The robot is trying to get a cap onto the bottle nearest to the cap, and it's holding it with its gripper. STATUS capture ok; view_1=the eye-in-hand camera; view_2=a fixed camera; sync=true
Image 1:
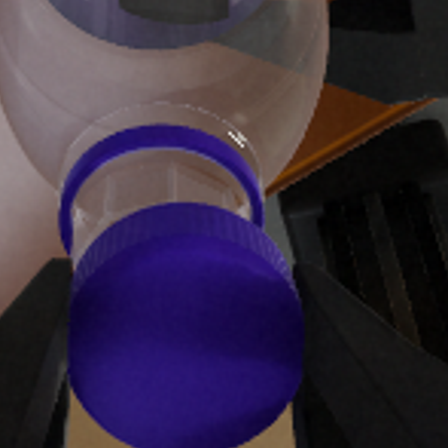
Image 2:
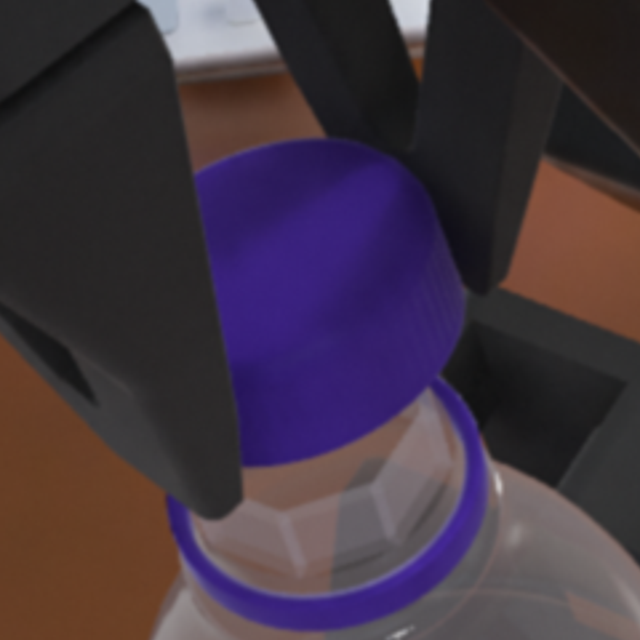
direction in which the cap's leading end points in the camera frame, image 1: [0.00, -0.25, 0.97]
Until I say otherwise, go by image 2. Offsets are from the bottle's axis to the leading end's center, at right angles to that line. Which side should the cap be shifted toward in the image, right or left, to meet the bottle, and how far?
Left, 2 mm
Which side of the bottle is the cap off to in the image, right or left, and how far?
Right, 2 mm
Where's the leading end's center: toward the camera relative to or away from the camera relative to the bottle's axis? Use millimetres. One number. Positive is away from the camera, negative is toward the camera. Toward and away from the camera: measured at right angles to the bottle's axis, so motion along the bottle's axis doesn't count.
1
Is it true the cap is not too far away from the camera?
No
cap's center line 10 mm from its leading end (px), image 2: (262, 260)
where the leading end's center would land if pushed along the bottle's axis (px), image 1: (180, 271)
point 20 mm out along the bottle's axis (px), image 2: (246, 263)
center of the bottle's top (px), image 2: (299, 410)
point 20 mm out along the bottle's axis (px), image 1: (164, 385)
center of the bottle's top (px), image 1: (161, 271)
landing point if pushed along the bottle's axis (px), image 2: (319, 391)
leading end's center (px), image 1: (182, 306)
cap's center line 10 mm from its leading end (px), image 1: (185, 350)
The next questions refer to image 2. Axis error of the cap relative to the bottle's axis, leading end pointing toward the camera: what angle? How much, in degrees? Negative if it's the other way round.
11
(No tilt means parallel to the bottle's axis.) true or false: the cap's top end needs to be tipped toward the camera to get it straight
true
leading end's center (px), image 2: (303, 344)
